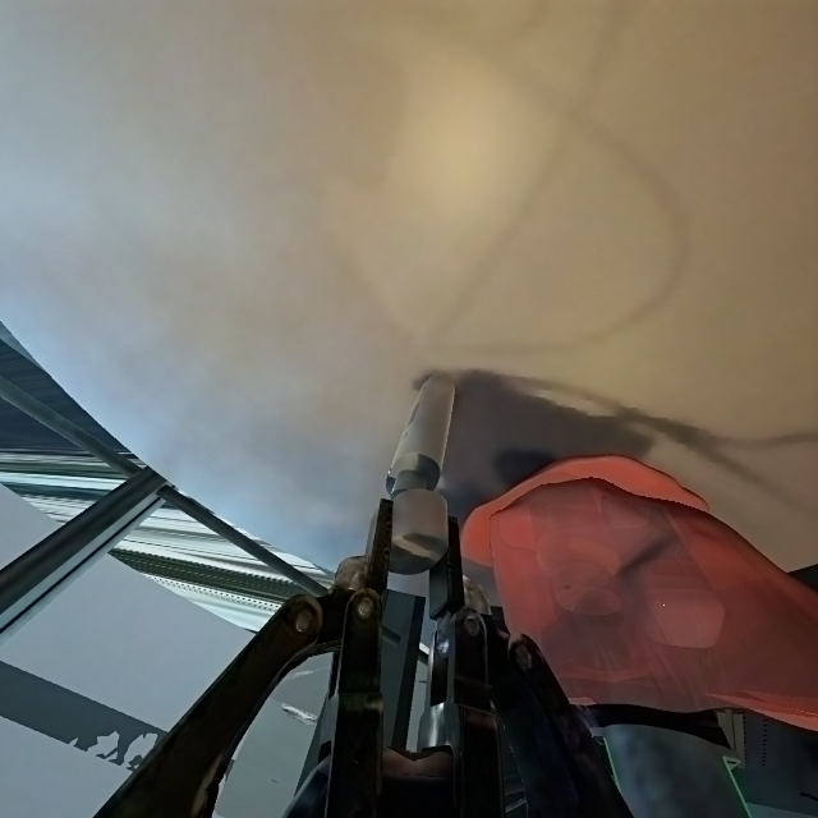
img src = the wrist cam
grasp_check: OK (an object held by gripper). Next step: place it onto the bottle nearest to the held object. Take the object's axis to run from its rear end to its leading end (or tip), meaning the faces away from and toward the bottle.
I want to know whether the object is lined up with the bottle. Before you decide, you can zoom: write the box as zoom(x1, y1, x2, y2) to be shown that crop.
zoom(350, 440, 480, 570)
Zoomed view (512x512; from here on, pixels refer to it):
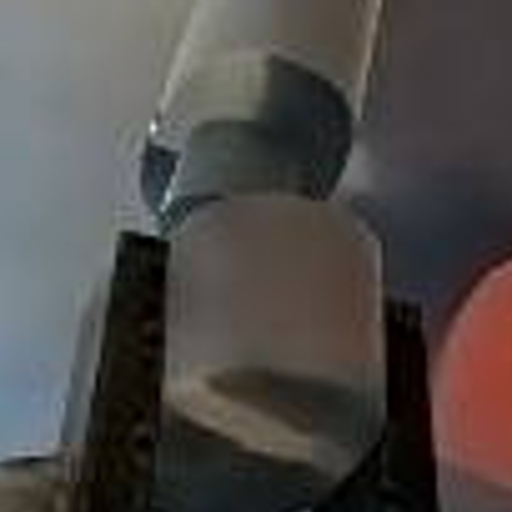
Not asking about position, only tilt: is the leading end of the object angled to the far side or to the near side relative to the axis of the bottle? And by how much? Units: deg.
Near side, 5°
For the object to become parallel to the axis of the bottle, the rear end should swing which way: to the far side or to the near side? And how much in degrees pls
Near side, 5°
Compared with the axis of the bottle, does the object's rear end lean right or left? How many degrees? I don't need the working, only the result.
Right, 10°
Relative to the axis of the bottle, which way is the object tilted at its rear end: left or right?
Right
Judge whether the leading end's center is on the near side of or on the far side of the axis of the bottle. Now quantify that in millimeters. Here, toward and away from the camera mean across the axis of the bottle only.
Near side, 3 mm
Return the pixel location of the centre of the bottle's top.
(220, 239)
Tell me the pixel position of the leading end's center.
(247, 292)
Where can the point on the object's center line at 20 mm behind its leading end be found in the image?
(237, 456)
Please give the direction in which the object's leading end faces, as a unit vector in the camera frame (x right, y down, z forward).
[0.07, -0.64, 0.77]
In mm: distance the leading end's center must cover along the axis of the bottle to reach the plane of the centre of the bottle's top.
9 mm
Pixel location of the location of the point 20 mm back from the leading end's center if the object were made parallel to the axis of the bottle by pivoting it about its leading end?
(209, 443)
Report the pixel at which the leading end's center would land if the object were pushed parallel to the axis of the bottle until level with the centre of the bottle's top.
(261, 234)
